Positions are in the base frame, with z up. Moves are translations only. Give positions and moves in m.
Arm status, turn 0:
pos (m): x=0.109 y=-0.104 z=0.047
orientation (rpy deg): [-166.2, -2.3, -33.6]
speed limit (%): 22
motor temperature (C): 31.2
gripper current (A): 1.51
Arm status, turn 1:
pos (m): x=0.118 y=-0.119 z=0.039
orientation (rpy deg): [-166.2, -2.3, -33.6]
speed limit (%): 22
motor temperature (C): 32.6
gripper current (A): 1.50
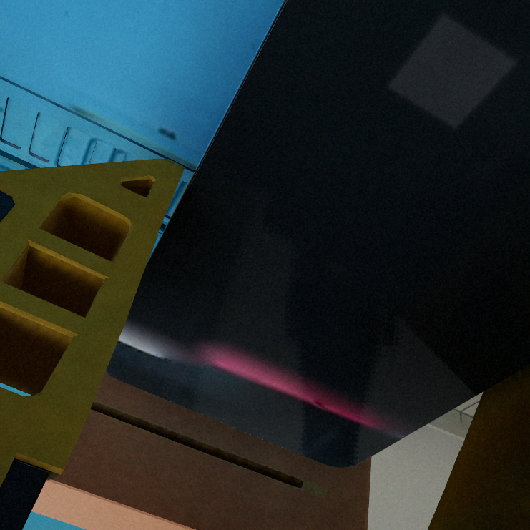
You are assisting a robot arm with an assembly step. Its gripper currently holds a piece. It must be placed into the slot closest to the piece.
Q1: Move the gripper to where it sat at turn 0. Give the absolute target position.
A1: x=0.109 y=-0.104 z=0.047

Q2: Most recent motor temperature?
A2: 32.6 C
